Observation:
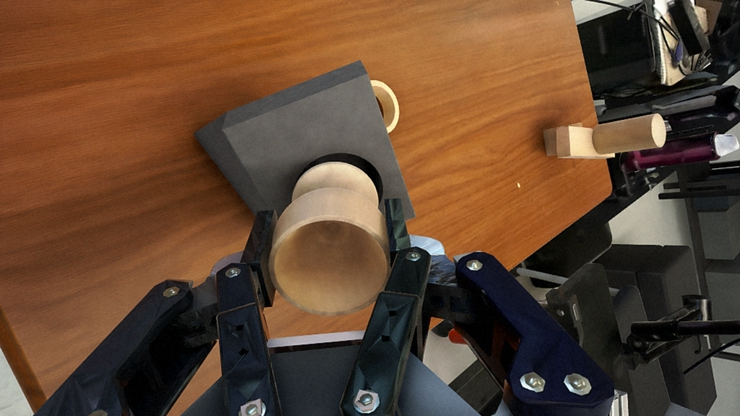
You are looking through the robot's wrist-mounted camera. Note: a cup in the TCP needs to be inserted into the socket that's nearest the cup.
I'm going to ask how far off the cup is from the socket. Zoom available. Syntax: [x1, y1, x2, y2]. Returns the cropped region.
[220, 130, 410, 320]
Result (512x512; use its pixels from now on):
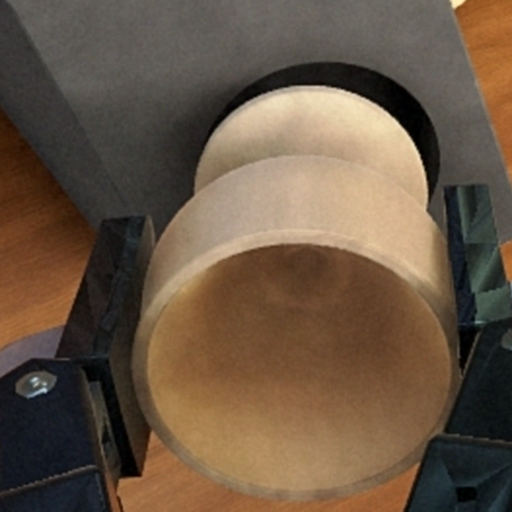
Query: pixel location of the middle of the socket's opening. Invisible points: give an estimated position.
x=322, y=170
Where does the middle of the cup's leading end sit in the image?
x=312, y=188
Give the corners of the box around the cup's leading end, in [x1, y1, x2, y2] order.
[197, 82, 425, 284]
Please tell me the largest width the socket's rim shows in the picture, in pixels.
240 px
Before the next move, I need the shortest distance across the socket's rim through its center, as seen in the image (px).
204 px
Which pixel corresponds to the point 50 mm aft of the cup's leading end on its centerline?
x=302, y=346
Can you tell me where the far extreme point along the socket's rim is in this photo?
x=340, y=266
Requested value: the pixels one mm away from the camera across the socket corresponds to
4.6
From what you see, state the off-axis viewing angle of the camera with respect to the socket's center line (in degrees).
31°
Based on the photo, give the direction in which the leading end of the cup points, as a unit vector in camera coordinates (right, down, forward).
[-0.04, -0.47, 0.88]
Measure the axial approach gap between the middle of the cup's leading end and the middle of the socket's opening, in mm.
6.7 mm
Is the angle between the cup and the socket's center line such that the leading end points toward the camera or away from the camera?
Away
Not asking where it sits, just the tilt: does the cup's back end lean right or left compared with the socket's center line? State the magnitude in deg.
Left, 6°
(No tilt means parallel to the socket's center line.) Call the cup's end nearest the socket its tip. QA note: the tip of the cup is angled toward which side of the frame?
Right
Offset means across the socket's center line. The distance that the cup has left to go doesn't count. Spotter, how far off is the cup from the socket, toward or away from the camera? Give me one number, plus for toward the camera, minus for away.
+0.8 mm
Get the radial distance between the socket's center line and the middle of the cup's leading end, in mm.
2.5 mm
